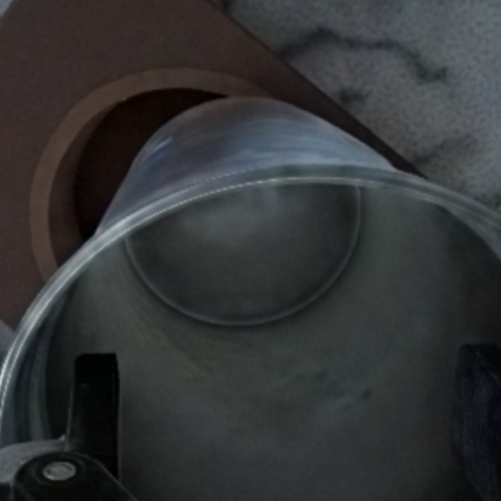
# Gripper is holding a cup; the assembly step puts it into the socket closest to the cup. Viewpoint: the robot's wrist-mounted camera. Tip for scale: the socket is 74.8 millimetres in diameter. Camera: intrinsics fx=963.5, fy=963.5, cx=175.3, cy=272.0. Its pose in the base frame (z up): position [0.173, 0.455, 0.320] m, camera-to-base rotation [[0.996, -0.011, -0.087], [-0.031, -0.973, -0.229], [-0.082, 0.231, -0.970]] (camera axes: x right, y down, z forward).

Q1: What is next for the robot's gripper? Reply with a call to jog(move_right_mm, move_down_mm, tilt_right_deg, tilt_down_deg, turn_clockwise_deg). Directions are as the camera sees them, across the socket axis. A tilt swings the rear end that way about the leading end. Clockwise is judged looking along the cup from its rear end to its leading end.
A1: jog(-17.6, 4.4, -6, -9, 0)

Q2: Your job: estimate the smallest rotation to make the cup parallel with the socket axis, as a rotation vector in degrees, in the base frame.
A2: [-9, -6, 0]

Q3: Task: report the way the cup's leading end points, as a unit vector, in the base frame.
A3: [-0.10, 0.16, -0.98]

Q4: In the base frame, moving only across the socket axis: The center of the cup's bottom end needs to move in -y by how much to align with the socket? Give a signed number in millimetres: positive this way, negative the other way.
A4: 3.9

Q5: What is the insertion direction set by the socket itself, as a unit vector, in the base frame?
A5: [0.00, 0.00, -1.00]

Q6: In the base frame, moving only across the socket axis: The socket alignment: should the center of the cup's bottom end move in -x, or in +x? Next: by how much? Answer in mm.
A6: -x, 17.7 mm
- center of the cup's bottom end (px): (242, 211)
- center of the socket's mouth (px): (179, 222)
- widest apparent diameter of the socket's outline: 269 px
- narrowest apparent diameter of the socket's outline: 260 px
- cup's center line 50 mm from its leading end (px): (261, 286)
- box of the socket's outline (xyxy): [48, 88, 314, 350]

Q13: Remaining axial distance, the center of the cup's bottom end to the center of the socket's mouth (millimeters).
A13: Can't tell exactly from nearly end-on: probably 0 to 17 mm. A look from the side would help.
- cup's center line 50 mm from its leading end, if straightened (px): (239, 250)
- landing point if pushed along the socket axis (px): (243, 207)
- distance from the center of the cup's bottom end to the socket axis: 18.1 mm
